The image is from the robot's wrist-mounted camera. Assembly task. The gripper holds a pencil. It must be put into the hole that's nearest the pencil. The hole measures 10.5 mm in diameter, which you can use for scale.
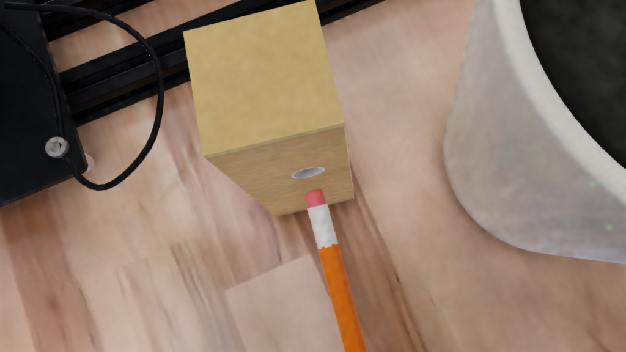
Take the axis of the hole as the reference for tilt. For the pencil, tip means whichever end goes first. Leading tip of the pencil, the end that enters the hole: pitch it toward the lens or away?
Away

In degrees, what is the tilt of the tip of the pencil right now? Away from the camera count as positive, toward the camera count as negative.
-10°

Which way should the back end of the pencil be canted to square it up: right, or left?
It should be canted left.

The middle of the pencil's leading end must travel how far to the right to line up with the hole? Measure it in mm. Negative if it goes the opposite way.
-0.4

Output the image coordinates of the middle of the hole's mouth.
(308, 172)

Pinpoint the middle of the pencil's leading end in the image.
(313, 190)

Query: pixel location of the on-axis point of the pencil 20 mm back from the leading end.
(328, 247)

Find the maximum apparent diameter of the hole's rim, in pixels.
31

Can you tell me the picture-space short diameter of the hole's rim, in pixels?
8

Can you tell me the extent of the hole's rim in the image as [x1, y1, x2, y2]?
[293, 167, 323, 177]

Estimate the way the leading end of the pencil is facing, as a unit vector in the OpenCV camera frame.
[-0.26, -0.96, 0.07]

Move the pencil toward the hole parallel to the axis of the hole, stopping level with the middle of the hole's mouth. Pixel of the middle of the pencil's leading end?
(309, 172)

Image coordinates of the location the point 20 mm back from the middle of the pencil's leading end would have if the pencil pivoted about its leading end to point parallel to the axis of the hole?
(325, 248)

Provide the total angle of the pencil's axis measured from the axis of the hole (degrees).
11

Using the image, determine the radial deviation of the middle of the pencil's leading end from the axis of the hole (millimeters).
0.5
